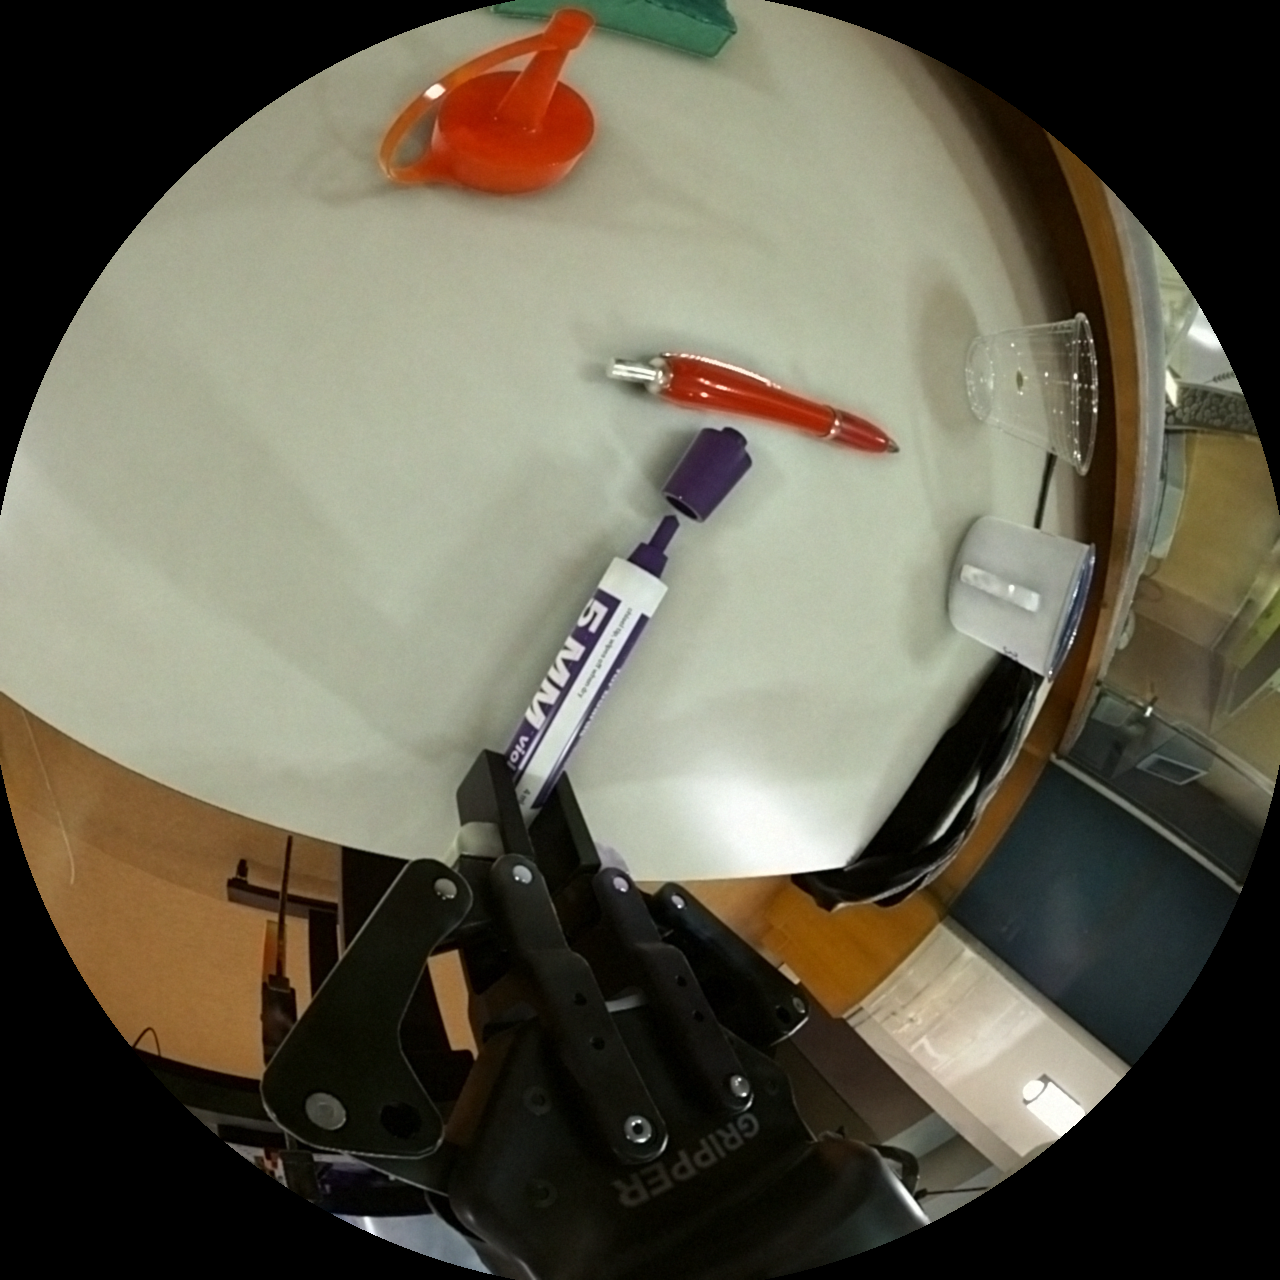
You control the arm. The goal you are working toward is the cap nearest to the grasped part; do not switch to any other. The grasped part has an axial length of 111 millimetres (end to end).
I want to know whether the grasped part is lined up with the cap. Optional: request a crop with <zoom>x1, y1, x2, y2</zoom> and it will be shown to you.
<zoom>600, 490, 740, 630</zoom>
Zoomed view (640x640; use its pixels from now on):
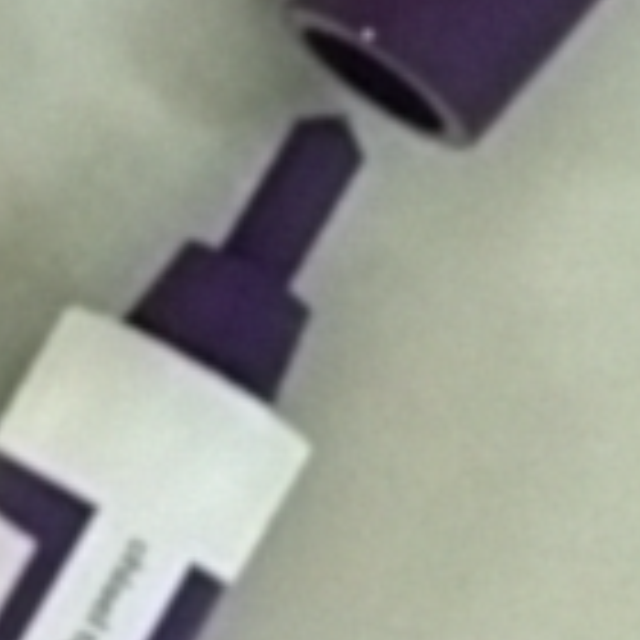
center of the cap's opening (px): [373, 80]
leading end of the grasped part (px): [346, 112]
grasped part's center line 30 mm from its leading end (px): [99, 532]
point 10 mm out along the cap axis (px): [282, 204]
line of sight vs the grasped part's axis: 76 degrees
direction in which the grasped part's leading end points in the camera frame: [0.50, -0.86, -0.04]
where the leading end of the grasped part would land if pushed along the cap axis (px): [380, 67]
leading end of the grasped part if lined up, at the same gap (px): [341, 124]
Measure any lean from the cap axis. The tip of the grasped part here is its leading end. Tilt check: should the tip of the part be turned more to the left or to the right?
right
